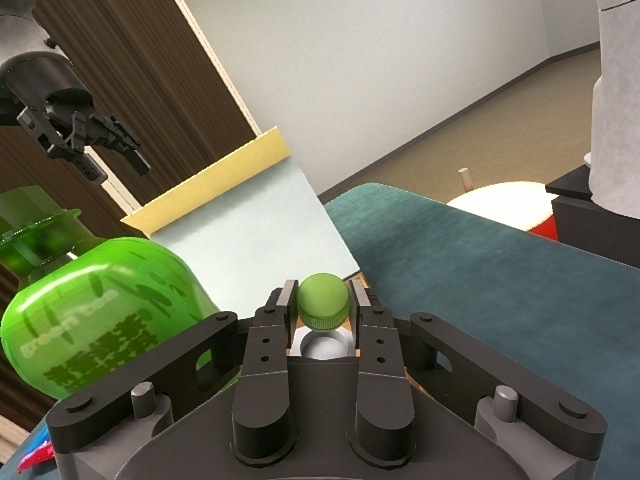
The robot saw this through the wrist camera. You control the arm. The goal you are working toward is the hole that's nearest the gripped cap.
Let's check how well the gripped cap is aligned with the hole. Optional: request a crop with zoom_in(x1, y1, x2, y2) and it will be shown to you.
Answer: zoom_in(260, 260, 420, 420)
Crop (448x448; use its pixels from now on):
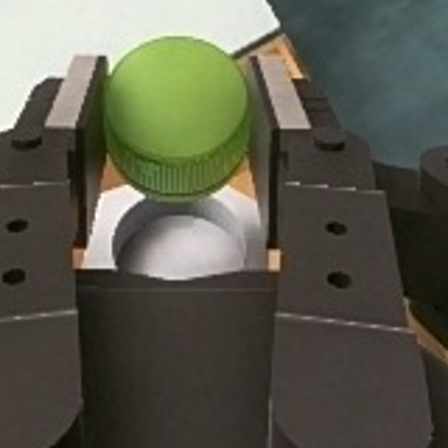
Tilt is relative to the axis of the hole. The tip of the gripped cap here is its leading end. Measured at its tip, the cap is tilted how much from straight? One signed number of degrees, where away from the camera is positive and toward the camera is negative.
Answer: +17°
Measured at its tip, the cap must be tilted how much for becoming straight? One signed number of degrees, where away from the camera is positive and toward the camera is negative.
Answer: -17°
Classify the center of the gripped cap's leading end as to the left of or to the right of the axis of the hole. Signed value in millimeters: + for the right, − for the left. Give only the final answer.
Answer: 0.2
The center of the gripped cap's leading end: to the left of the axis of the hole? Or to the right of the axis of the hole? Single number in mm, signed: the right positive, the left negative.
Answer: 0.2
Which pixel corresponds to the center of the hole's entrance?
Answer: [178, 242]
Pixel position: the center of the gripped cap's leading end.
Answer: [177, 133]
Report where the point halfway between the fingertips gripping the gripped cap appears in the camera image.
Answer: [177, 111]
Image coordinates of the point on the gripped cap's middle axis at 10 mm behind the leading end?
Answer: [177, 109]
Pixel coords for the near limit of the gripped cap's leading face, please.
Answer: [178, 203]
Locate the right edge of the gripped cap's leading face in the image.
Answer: [248, 132]
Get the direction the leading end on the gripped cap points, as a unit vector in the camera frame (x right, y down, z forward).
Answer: [0.02, 0.68, 0.73]
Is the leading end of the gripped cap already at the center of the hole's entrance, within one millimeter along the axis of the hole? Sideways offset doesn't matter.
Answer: No
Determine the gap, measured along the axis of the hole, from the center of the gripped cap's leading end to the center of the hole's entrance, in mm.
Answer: 32.0
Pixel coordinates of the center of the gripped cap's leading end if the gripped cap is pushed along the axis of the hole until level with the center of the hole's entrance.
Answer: [179, 235]
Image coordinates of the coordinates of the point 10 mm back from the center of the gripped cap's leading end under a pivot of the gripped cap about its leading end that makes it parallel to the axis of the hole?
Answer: [176, 97]
